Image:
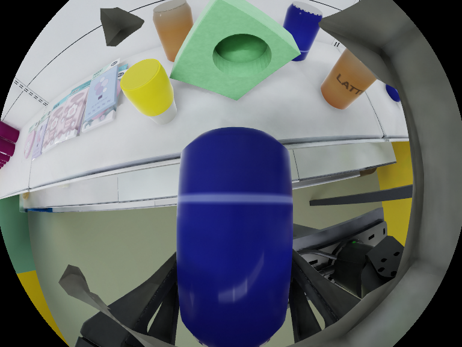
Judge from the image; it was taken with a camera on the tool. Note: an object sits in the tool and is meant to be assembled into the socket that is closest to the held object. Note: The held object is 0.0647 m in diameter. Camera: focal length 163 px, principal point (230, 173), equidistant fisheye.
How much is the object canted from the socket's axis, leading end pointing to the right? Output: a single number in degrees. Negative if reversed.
1

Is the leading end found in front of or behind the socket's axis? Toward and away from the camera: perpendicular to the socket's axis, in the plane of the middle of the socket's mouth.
In front

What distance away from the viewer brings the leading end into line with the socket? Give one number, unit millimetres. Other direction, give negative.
26.0
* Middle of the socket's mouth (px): (242, 57)
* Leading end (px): (235, 147)
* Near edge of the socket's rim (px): (241, 33)
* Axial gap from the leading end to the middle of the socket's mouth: 118.9 mm
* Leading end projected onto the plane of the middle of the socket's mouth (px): (232, 39)
